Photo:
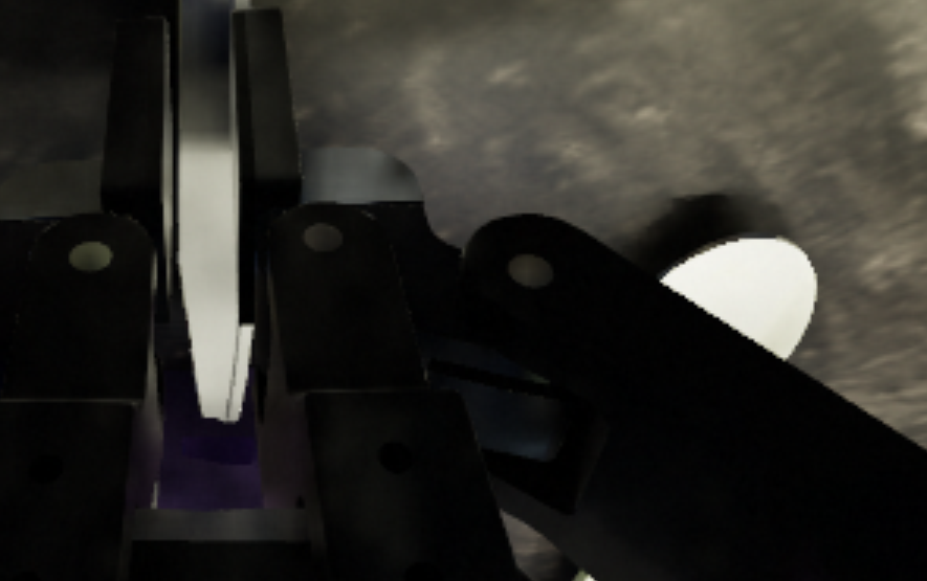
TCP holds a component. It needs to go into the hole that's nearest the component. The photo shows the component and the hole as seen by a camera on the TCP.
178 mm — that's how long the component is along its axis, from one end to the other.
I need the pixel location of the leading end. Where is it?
(220, 415)

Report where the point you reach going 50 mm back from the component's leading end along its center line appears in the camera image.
(220, 178)

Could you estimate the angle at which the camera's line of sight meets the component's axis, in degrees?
43°

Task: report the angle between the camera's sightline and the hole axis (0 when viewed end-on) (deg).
38°

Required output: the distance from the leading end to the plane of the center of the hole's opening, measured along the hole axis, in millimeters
9.5 mm

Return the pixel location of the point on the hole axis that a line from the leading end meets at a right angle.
(216, 417)

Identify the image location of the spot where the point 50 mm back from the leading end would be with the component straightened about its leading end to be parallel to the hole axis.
(216, 191)

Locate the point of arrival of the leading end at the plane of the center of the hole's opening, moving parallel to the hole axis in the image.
(220, 449)

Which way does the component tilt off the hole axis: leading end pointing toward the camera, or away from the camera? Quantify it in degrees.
toward, 4°

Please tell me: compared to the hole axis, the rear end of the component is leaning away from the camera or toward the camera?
away

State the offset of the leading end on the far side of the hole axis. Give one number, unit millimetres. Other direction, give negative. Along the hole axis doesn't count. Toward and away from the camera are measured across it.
0.3

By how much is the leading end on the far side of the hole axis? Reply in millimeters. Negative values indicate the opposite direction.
0.3

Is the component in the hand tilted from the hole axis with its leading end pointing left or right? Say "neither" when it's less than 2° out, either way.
neither
